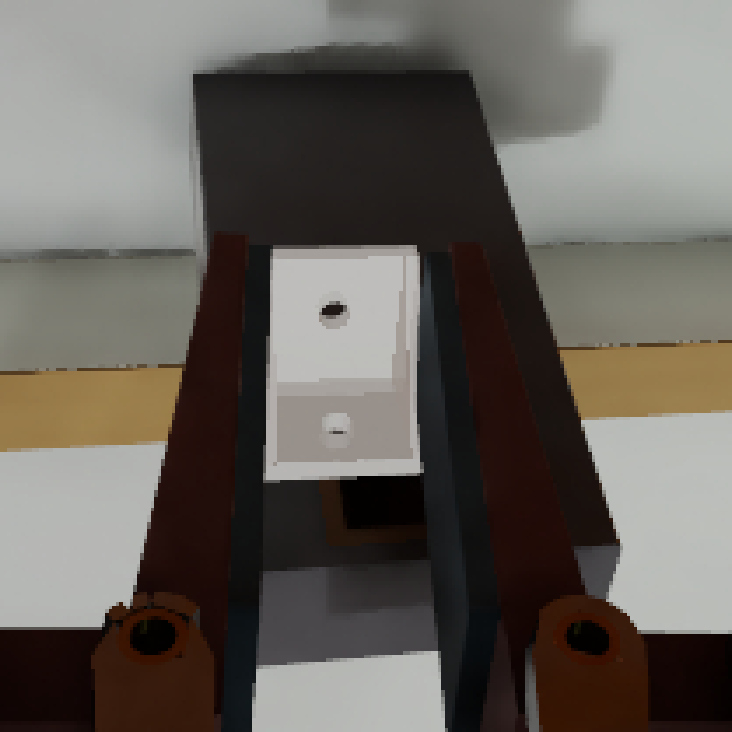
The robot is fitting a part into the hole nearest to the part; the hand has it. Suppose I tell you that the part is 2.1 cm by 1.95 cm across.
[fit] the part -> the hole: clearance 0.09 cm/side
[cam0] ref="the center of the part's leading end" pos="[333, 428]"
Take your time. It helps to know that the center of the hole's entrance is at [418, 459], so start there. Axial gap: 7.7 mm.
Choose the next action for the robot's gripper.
Swing the part's tail end 11 deg nearer to the camera, pivoting on its leading end. Shift the part 12 mm to the right and 3 mm further from the camera. Then guide it straight in.

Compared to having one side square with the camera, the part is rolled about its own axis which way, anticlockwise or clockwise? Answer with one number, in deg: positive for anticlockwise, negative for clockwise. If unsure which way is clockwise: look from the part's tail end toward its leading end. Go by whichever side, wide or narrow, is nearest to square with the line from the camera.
10
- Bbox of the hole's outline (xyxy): [327, 396, 515, 529]
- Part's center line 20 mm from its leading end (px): [345, 301]
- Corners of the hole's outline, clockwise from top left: [327, 405], [484, 396], [515, 517], [346, 529]
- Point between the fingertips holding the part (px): [344, 316]
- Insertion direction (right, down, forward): [-0.13, 0.81, 0.58]
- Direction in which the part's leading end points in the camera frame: [-0.11, 0.90, 0.42]
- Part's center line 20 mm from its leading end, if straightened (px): [346, 320]
